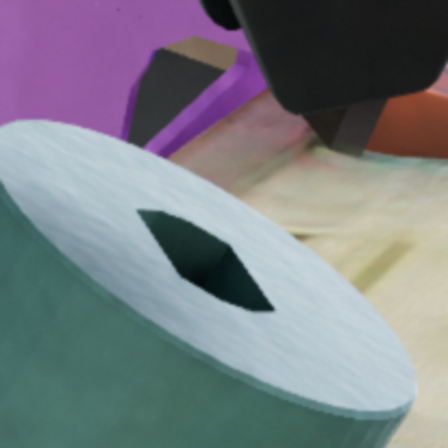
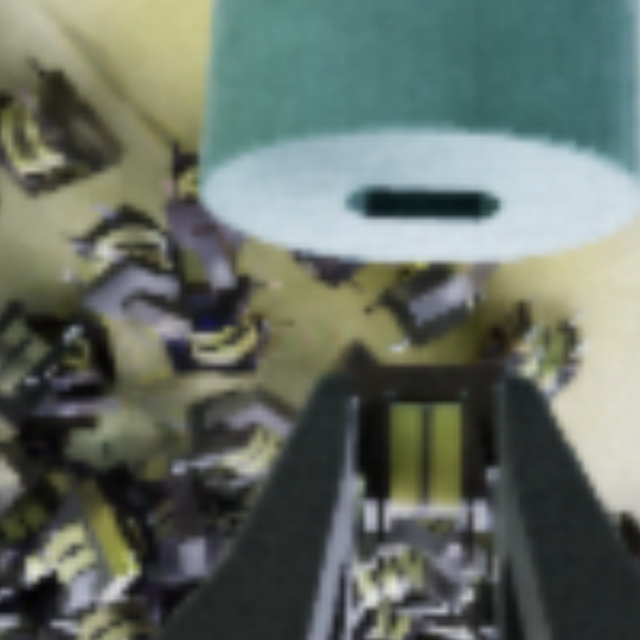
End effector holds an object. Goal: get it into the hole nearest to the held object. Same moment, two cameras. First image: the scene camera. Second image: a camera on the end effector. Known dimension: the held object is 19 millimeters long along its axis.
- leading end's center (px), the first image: (312, 112)
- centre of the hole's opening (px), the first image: (205, 260)
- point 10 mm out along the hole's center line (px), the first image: (262, 168)
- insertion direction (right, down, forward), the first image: [-0.51, 0.84, 0.20]
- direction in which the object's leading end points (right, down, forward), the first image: [-0.39, 0.88, 0.26]
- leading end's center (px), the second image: (427, 370)
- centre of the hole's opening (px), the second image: (423, 205)
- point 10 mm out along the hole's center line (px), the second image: (421, 302)
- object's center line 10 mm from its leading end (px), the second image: (425, 470)
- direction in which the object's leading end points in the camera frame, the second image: [-0.01, -0.86, 0.50]
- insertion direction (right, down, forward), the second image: [0.00, -0.93, 0.37]
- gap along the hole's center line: 16 mm
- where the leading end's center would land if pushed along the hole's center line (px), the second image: (430, 210)
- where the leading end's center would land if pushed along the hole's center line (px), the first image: (219, 262)
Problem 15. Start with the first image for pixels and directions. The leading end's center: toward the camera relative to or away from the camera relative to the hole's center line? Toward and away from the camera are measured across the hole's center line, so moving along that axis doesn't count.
away
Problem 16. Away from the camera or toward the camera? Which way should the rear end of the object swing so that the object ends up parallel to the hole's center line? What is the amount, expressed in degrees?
4° away
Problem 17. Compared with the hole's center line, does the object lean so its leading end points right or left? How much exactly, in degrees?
7° right
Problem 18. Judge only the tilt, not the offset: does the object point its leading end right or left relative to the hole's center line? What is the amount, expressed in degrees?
7° right
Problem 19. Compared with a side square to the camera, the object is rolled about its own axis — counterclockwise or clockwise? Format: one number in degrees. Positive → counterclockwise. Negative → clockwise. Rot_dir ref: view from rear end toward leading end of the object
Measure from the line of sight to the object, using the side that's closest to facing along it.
33
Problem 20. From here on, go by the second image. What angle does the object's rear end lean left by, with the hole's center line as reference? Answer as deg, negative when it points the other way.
0
